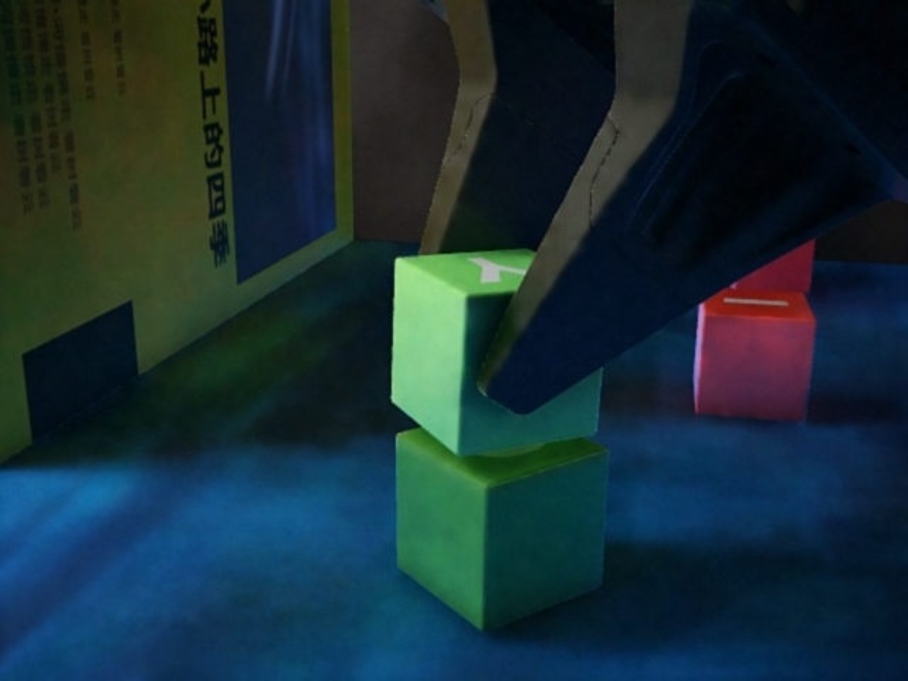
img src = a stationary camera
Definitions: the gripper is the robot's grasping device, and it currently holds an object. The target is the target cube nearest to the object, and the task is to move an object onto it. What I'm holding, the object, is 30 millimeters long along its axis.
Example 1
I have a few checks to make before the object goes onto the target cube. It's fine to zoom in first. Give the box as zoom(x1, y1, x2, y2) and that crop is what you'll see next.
zoom(300, 80, 780, 560)
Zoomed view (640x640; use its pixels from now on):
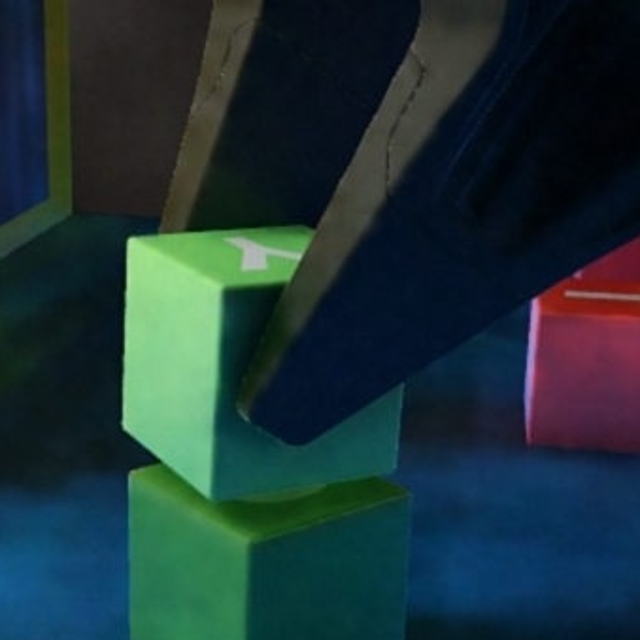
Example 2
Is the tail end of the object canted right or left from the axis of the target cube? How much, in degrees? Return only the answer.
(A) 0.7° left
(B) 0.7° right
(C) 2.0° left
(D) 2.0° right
D
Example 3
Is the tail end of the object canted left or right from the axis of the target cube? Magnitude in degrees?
right, 2.0°
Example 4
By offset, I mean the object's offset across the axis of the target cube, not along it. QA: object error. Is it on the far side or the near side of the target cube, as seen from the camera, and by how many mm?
Far side, 2.4 mm
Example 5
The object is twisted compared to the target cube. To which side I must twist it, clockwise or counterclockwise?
Counterclockwise
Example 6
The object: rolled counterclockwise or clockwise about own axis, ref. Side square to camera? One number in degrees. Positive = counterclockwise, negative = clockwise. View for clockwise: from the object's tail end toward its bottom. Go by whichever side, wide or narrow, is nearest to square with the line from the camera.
30.1
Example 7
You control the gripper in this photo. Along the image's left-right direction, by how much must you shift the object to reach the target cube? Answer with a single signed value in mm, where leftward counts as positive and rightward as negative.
-2.1 mm
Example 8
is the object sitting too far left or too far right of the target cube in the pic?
too far left
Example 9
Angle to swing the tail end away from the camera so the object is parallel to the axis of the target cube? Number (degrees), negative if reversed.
-0.4
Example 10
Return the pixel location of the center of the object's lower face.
(255, 451)
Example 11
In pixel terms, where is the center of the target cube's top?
(268, 479)
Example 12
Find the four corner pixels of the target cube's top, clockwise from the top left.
(125, 469), (285, 428), (416, 490), (249, 541)
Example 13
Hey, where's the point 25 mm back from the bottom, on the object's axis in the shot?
(264, 285)
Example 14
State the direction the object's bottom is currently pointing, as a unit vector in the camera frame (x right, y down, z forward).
[-0.04, 0.95, 0.30]
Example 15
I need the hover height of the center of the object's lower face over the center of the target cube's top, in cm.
0.34 cm
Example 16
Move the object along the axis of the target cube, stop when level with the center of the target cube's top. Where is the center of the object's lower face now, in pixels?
(254, 472)
